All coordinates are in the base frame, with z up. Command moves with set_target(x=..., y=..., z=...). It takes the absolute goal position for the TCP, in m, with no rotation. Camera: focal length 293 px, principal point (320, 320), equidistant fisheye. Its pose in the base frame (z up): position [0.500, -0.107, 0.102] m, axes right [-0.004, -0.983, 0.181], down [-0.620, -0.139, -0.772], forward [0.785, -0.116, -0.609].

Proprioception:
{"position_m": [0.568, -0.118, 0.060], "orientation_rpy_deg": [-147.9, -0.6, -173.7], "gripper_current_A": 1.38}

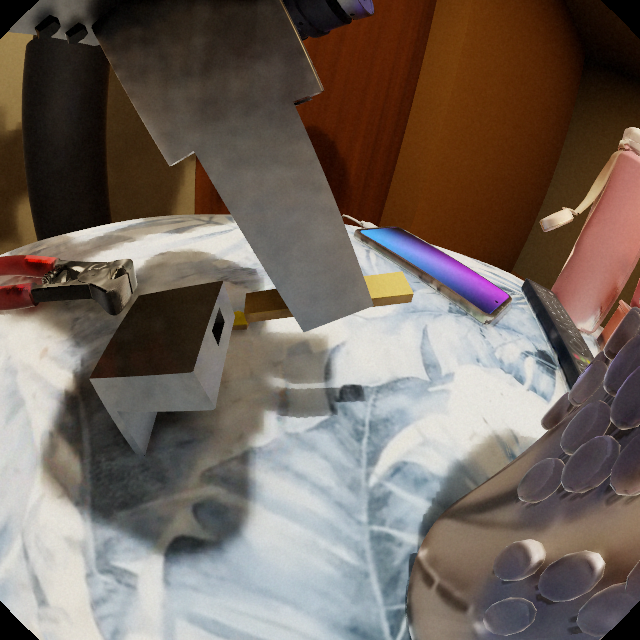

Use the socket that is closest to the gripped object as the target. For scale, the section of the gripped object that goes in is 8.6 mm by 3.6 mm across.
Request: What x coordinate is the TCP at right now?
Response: 0.568
